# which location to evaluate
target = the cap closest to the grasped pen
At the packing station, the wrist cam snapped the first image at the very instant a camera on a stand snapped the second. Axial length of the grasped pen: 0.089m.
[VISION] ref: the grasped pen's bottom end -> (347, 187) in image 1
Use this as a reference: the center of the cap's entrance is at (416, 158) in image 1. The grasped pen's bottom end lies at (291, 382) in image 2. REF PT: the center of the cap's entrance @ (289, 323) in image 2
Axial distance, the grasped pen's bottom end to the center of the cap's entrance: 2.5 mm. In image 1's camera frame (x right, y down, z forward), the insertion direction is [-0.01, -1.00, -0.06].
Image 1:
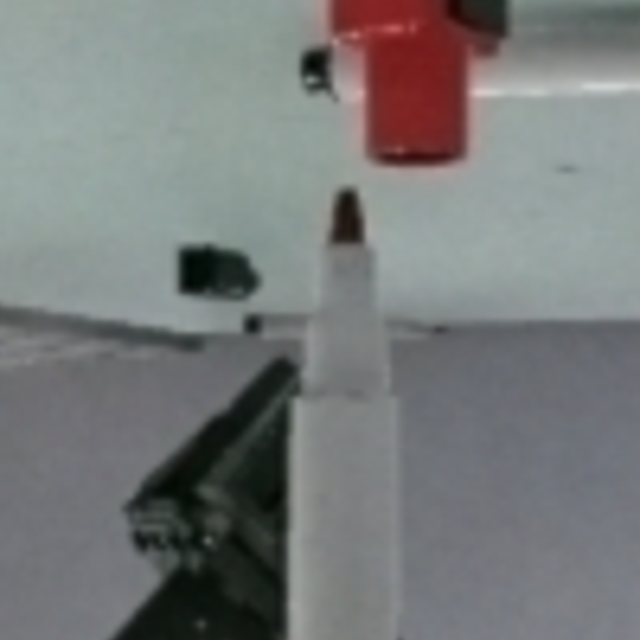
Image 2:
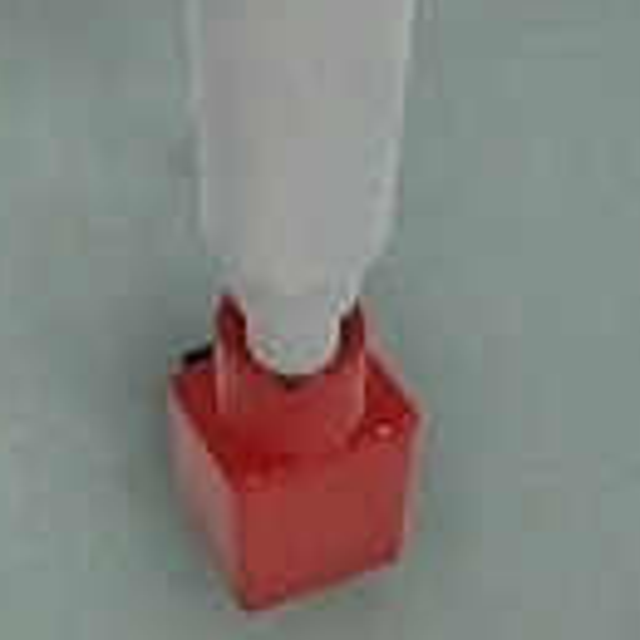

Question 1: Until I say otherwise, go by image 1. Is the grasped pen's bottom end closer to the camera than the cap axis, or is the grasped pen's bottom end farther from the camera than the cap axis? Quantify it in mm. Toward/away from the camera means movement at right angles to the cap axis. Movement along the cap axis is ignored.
0.0 mm
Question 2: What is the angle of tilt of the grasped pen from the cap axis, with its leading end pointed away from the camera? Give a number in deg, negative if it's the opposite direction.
0
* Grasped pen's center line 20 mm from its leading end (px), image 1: (345, 419)
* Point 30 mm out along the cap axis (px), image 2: (289, 21)
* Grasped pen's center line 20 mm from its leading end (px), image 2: (294, 201)
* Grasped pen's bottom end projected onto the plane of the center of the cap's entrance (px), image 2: (291, 401)
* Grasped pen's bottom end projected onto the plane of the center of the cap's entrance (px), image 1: (347, 159)
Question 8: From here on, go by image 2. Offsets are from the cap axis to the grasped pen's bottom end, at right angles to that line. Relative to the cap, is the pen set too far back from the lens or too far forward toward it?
Too far forward toward the lens, 5.9 mm.
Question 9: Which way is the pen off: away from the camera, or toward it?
toward
